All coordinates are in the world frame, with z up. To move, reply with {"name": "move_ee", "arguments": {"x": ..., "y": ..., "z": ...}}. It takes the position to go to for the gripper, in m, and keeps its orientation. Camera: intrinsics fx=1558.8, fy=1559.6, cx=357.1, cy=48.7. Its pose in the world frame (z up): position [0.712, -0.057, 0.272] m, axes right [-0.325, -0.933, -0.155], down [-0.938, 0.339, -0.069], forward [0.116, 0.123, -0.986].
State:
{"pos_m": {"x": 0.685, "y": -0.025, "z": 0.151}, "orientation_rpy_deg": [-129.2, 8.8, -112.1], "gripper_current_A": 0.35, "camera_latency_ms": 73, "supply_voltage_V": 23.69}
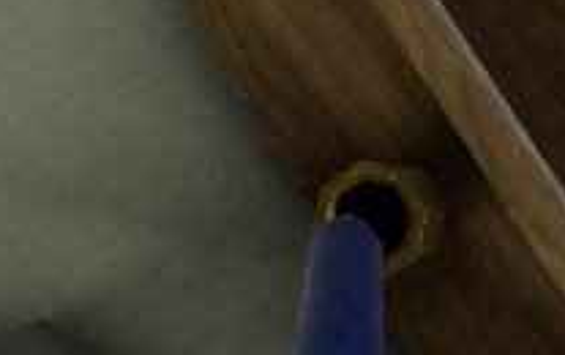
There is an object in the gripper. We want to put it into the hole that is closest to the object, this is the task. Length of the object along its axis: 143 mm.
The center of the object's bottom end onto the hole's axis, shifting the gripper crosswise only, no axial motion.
{"name": "move_ee", "arguments": {"x": 0.684, "y": -0.028, "z": 0.151}}
